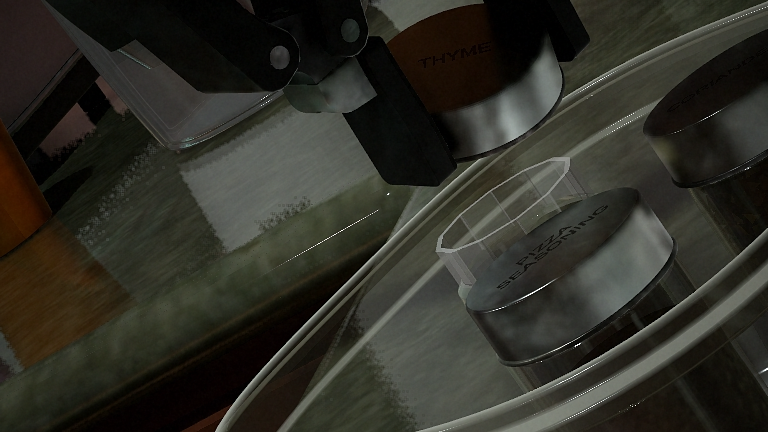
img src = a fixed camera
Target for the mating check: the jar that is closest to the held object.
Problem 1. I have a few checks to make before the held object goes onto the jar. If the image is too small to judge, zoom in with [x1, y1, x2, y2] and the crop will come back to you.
[250, 0, 680, 430]
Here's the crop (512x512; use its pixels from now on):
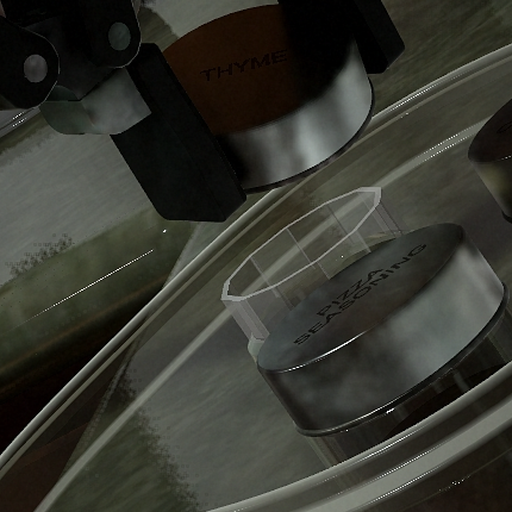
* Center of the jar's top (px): (301, 243)
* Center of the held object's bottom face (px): (264, 126)
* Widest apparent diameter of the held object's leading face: 231 px
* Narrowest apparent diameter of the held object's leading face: 124 px
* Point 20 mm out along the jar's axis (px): (243, 160)
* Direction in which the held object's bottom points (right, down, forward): [0.30, 0.77, 0.56]
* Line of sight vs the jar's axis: 76°
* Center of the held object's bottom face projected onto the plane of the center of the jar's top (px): (328, 219)
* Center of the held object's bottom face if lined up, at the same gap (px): (236, 149)
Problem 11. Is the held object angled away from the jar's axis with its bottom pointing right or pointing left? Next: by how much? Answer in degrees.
Left, 13°
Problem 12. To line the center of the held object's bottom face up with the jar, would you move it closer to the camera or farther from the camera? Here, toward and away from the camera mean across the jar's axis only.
Closer
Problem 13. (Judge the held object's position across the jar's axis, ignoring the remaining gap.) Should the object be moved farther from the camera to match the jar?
No
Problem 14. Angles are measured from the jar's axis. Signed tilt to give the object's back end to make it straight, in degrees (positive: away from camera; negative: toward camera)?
+22°
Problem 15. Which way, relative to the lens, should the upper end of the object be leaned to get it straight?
Away from the lens
